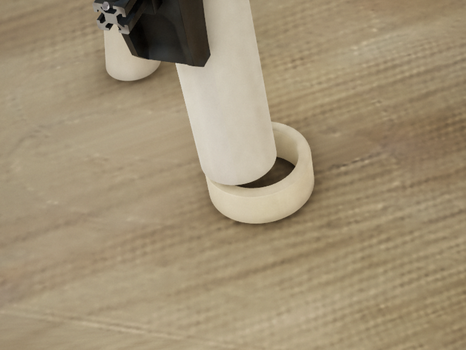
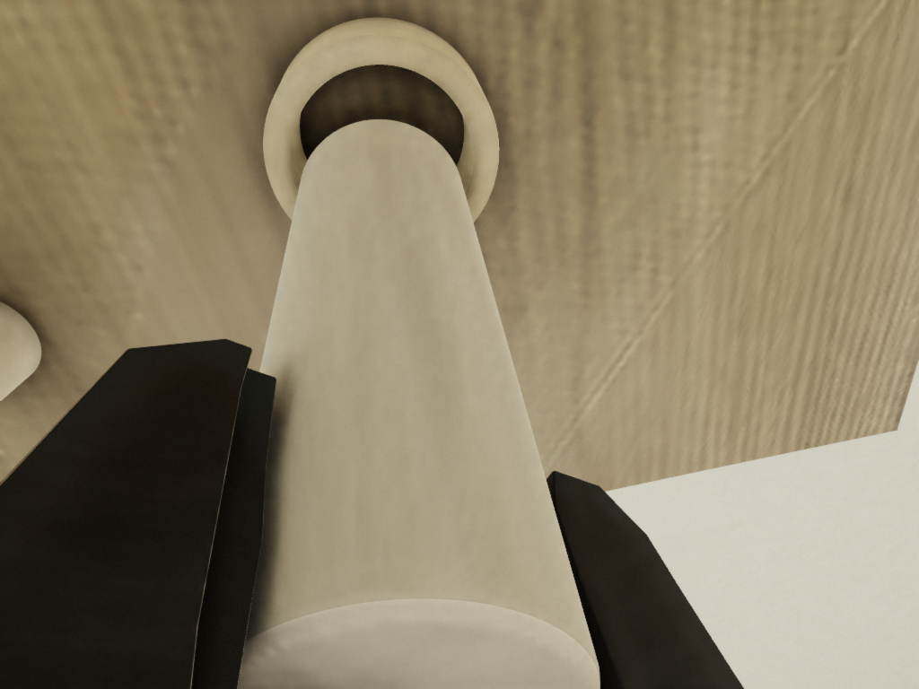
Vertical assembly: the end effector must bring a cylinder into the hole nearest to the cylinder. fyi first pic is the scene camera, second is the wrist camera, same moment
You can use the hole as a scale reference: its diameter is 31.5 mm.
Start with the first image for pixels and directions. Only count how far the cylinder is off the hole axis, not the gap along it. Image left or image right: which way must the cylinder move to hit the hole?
Image right

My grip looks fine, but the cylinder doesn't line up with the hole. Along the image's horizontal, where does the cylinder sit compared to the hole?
To the left of it.

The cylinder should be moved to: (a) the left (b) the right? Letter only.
b
